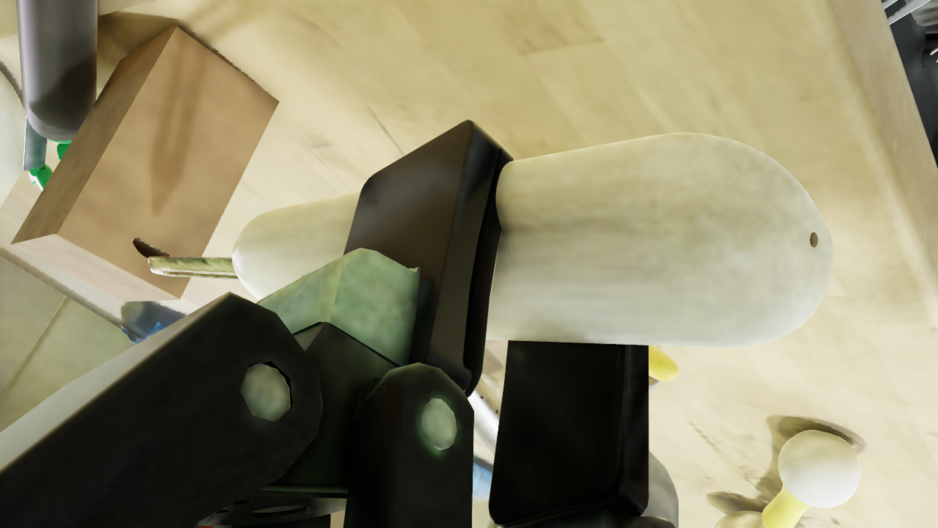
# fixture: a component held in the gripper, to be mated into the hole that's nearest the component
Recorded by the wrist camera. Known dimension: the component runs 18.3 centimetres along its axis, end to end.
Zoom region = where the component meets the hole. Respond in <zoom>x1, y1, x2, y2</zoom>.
<zoom>60, 190, 200, 330</zoom>
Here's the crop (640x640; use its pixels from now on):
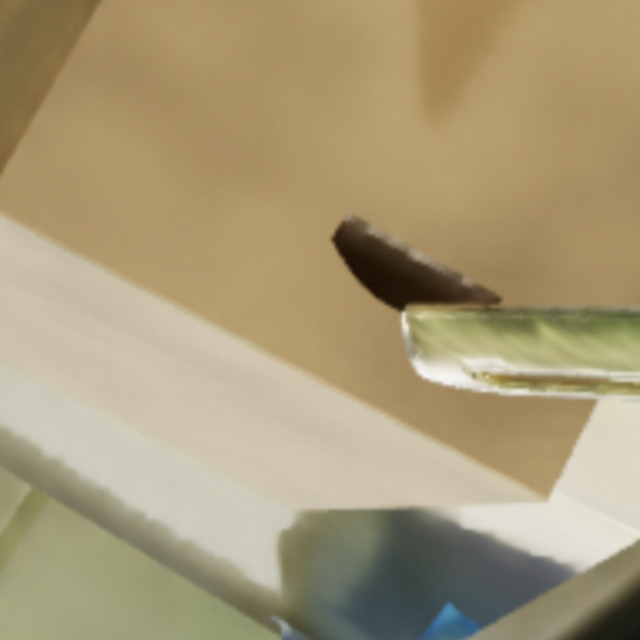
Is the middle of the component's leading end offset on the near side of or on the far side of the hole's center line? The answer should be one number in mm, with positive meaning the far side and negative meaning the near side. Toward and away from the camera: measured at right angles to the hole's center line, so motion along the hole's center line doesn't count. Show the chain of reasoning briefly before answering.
Leading end at [427, 372], hole at [411, 282]
Gap along the axis ≈ 8.4 mm
Pushed straight in, it lands at [373, 377]
Its miss has a component of 50.7 px to the near side
Scale that way ≈ 16.72 px/mm
Offset = 50.7 / 16.72 = 3.0 mm
=> -3.0
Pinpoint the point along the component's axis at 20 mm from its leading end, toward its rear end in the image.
[567, 362]
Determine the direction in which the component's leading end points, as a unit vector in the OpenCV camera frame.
[-0.66, 0.03, 0.75]
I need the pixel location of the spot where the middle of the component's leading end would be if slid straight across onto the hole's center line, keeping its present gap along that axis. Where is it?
[466, 274]
